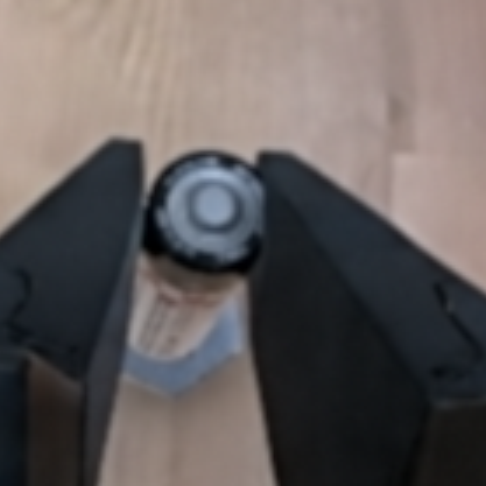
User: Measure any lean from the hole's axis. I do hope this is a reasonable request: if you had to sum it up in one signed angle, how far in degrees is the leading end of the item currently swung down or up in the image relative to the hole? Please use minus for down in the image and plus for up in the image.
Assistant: -9°

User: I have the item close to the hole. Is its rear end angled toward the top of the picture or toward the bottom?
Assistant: Top

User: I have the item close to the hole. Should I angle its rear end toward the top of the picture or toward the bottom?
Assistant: Bottom

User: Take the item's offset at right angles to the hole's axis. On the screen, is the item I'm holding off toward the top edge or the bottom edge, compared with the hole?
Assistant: bottom

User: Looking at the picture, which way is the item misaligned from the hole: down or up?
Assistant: Down

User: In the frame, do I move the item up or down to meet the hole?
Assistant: up

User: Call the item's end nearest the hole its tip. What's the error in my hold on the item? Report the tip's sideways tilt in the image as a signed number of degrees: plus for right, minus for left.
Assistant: -4°

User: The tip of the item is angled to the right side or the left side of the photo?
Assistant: It is angled to the left side.

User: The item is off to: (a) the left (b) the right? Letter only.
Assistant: a
